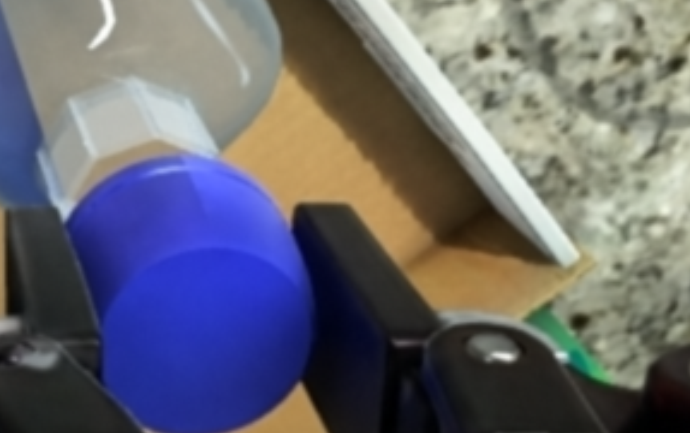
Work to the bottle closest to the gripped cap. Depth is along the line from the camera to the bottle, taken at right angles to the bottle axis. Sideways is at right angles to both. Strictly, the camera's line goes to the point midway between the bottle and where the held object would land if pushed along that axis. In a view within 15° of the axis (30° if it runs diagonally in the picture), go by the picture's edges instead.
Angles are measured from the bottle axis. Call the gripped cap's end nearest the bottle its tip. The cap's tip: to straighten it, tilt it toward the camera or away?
Toward, by 9°.
